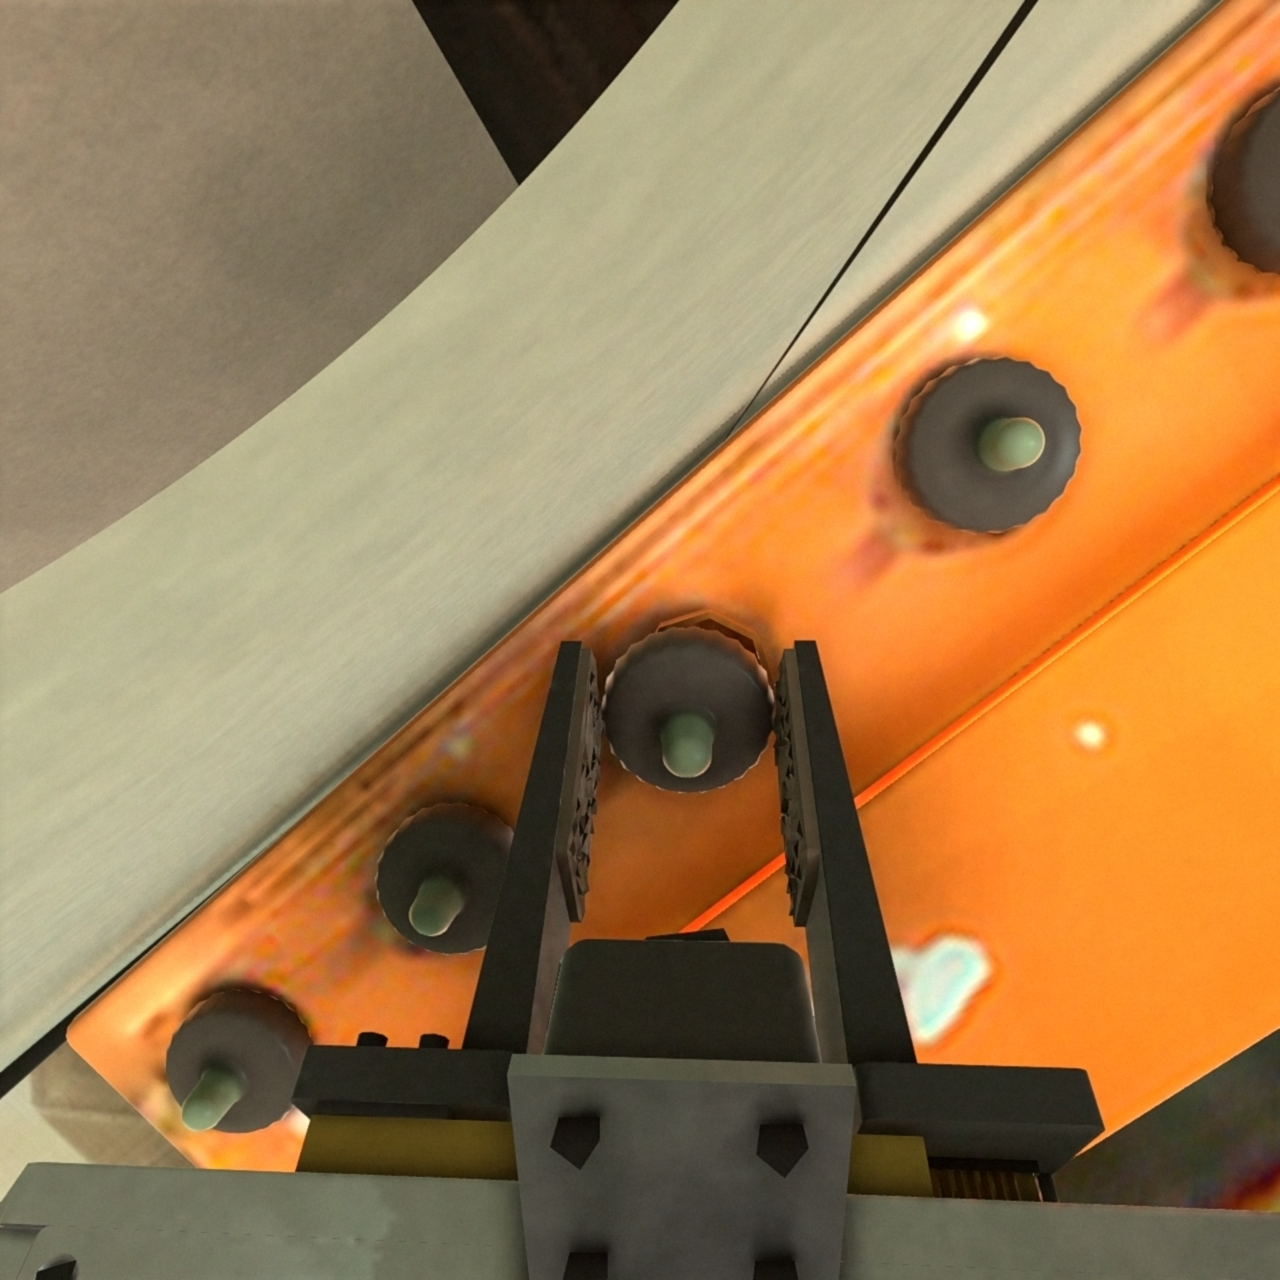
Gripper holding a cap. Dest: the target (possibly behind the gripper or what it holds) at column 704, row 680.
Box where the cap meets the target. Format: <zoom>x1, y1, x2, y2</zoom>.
<zoom>520, 530, 790, 800</zoom>
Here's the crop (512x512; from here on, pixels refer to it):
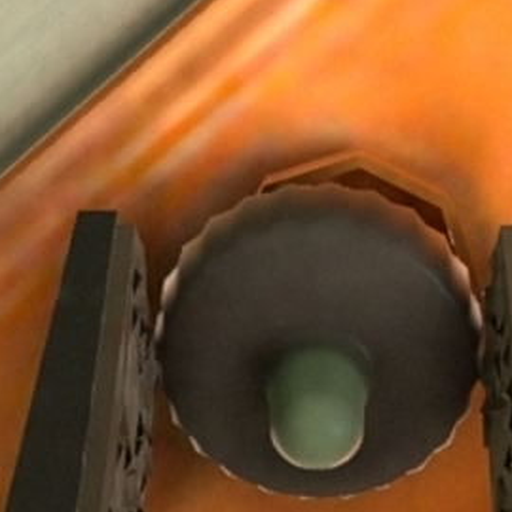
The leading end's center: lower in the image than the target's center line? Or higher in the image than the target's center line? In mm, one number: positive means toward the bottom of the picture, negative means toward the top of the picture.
3
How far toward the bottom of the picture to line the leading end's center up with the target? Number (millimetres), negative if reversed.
-3
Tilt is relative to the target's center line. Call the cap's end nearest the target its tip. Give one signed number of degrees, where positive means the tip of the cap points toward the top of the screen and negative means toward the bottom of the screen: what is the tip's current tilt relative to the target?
13
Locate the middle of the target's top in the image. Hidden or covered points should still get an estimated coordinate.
(350, 284)
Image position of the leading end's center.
(318, 325)
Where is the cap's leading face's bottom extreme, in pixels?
(316, 461)
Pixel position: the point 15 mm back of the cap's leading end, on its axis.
(317, 393)
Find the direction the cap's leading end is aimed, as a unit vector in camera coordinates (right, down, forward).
[0.06, -0.40, 0.91]
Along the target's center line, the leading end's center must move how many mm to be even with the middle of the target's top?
Unclear from nearly end-on: about 0 to 9 mm. A side view would help.
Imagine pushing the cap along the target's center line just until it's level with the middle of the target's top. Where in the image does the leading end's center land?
(318, 311)
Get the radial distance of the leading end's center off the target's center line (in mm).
5 mm
